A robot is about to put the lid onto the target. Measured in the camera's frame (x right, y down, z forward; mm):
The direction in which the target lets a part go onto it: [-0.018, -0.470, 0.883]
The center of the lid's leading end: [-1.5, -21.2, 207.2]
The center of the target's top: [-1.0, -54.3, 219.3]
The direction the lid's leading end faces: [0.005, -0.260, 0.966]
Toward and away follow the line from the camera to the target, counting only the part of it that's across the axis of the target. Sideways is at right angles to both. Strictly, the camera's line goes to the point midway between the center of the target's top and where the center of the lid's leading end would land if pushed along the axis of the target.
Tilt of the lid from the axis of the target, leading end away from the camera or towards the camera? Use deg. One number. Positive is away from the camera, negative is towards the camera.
+13
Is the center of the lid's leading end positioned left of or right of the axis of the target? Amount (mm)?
left, 1.7 mm
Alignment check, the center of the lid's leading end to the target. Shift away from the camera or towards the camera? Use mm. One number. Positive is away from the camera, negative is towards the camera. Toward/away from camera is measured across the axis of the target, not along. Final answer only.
-23.5
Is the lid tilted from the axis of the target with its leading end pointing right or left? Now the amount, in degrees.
right, 1°
